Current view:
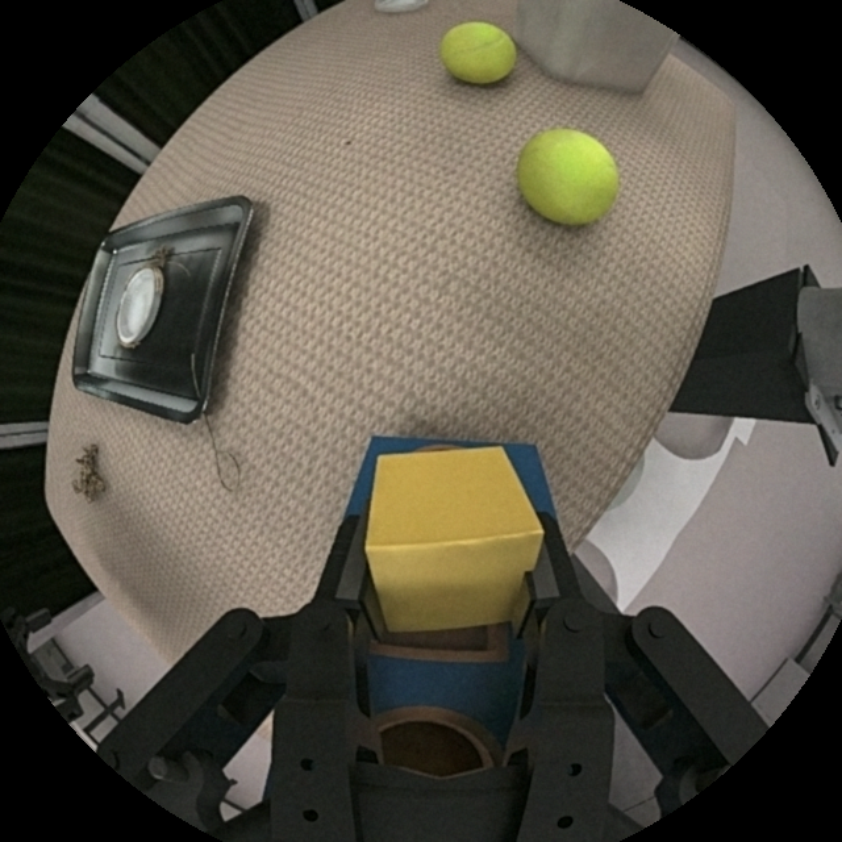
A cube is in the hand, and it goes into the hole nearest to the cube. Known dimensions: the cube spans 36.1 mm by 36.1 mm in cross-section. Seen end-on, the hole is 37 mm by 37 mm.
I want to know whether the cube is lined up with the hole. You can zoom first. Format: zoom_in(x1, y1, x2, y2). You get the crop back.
zoom_in(270, 420, 580, 730)
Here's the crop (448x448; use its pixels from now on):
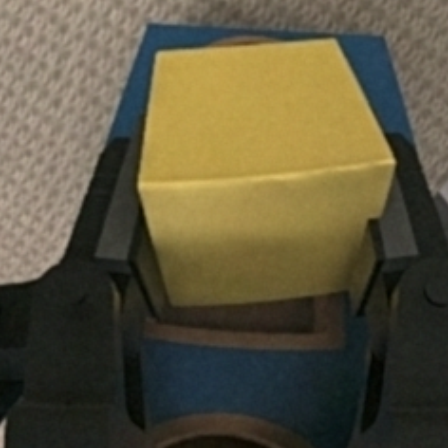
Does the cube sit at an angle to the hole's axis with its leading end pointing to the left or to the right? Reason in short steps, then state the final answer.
Leading end at [257, 230]
30 mm back along its center line: [257, 126]
If it were straight, that would be at [270, 144]
The difference has a component of 14.5 px to the left
At about 5.94 px/mm, that's 14.5 / 5.94 = 2.4 mm
Its rear end leans asin(2.4 / 30) = 5° that way, so its leading end points to the right
So: right
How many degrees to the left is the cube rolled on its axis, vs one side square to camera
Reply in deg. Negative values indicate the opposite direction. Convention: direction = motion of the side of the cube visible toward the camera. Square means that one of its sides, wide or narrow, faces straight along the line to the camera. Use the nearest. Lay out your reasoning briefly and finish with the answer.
Across its leading end, its midline runs from [173, 235] to [340, 220]
Square to the camera, that would run from [173, 228] to [341, 226]
So it's rolled about 6° to the right
So: -6
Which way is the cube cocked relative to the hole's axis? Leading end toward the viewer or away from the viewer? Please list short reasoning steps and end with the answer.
If it were straight, the cube would be seen about 29° from end-on
It's seen about 36° from end-on
Its rear end leans 36 - 29 = 7° away from the viewer, so its leading end points toward the viewer
So: toward
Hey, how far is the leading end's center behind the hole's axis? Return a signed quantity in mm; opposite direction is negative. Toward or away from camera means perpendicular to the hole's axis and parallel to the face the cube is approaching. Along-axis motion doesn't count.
3.1
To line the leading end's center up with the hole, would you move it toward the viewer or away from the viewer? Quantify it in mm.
3.1 mm toward
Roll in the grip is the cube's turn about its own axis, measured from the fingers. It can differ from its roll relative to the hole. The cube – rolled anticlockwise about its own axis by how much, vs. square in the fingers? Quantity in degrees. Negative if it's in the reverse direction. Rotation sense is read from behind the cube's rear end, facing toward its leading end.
6
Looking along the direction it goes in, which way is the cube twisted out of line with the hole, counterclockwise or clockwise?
It's twisted 8° counterclockwise out of line.
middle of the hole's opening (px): [242, 254]
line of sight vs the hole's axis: 26°
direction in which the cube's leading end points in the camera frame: [0.06, 0.90, 0.43]
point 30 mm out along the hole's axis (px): [249, 180]
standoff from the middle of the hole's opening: 6.8 mm
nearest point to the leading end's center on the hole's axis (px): [243, 241]
